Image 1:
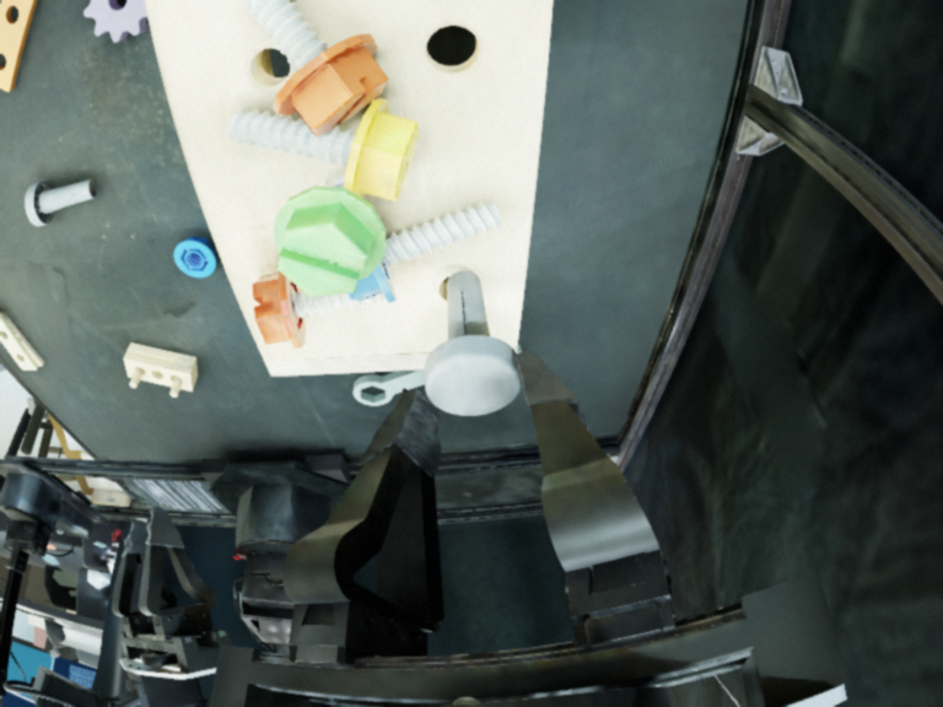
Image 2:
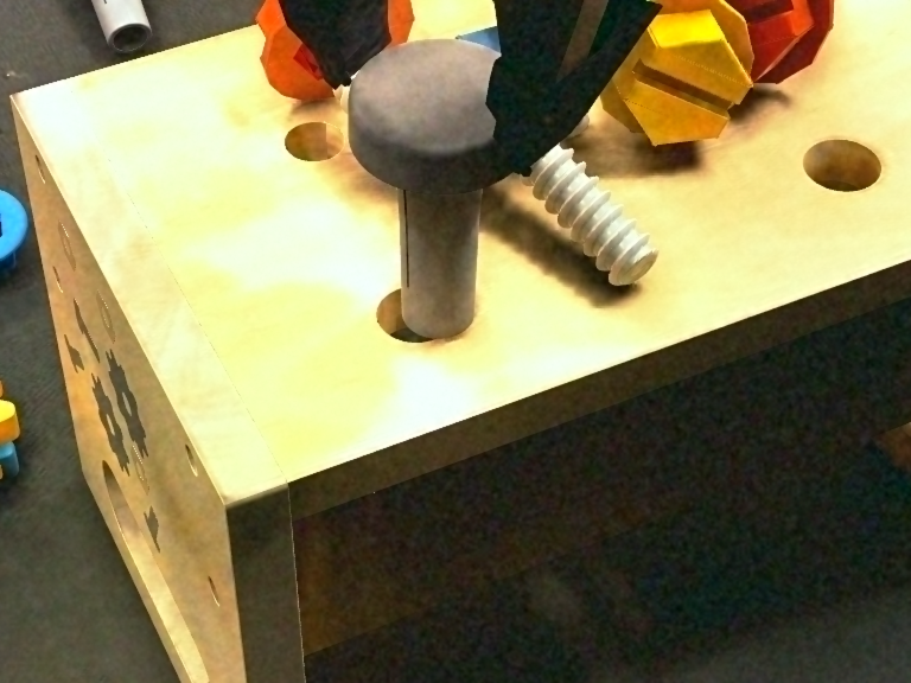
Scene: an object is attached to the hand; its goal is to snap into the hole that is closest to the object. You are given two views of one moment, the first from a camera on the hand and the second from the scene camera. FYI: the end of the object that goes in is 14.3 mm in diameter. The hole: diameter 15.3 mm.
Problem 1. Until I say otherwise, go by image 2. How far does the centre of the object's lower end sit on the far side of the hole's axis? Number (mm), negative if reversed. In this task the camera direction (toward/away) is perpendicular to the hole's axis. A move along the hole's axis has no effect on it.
-1
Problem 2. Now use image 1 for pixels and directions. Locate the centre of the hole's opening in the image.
(457, 289)
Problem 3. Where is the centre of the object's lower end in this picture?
(463, 283)
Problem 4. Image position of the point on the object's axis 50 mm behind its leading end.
(472, 378)
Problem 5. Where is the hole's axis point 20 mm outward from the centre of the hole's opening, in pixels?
(460, 323)
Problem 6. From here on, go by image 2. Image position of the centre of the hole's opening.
(416, 313)
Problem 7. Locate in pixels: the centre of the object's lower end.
(438, 314)
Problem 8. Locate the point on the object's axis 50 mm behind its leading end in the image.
(440, 113)
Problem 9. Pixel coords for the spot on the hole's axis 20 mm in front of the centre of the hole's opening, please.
(415, 238)
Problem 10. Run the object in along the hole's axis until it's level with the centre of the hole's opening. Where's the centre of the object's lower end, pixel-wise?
(438, 316)
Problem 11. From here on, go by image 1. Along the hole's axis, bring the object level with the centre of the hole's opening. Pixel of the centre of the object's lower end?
(463, 282)
